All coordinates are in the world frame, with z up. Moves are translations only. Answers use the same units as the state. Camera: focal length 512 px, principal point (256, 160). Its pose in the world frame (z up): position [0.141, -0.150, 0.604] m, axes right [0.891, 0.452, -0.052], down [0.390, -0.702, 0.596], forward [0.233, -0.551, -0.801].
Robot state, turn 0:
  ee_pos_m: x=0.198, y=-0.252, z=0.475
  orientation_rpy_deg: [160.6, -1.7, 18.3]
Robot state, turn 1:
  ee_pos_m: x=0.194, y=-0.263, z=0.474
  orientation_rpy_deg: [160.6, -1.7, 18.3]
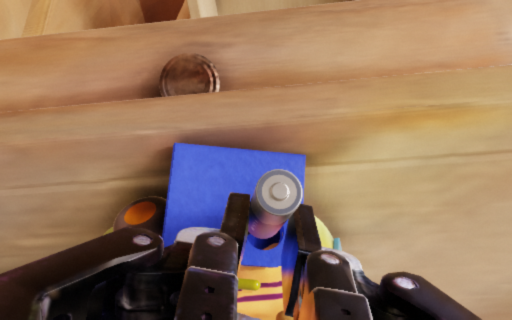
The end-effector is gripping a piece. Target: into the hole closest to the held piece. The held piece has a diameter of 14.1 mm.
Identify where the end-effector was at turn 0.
x=0.198, y=-0.252, z=0.475
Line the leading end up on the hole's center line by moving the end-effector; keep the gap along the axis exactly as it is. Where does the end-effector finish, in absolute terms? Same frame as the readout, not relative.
x=0.197, y=-0.263, z=0.475
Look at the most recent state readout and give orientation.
[160.6, -1.7, 18.3]
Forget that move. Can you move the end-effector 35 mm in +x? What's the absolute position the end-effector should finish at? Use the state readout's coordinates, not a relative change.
x=0.229, y=-0.263, z=0.474
